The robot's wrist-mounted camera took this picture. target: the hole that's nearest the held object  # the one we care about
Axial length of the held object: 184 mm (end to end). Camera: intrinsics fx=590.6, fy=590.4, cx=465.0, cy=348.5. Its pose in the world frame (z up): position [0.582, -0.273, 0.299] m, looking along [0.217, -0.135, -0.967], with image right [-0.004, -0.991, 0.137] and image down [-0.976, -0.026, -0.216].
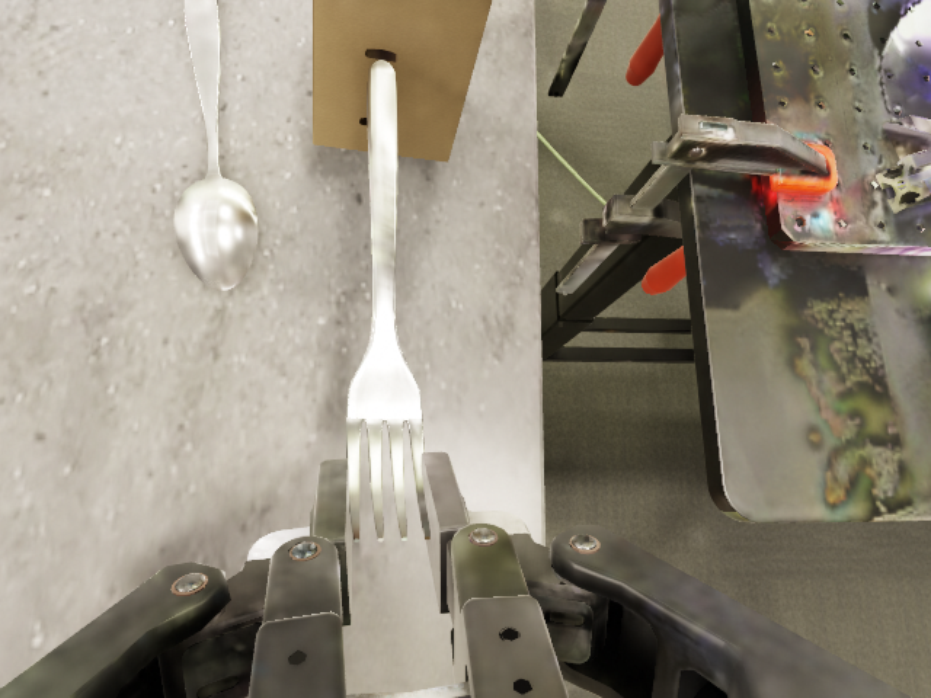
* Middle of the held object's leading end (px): [382, 62]
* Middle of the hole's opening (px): [381, 54]
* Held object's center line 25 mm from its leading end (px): [382, 106]
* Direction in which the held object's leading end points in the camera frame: [-0.07, -0.89, 0.46]
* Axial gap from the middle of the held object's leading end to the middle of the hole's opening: 6 mm
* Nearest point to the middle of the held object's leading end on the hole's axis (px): [381, 65]
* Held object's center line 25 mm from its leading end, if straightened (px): [381, 107]
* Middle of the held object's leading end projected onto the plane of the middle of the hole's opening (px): [382, 51]

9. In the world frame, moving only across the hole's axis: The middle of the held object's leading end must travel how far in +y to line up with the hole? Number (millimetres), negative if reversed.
0

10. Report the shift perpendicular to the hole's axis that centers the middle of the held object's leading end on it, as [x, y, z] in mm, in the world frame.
[-0.4, 0.2, -1.5]

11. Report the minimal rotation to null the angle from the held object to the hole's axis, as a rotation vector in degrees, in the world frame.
[0, -1, -1]

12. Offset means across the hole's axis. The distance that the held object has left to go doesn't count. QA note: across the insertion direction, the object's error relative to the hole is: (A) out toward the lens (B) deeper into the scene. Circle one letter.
A

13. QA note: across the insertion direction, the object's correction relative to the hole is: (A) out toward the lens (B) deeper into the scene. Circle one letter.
B

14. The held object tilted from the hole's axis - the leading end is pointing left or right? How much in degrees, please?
1° left

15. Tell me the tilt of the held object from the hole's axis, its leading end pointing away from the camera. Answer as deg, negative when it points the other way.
1
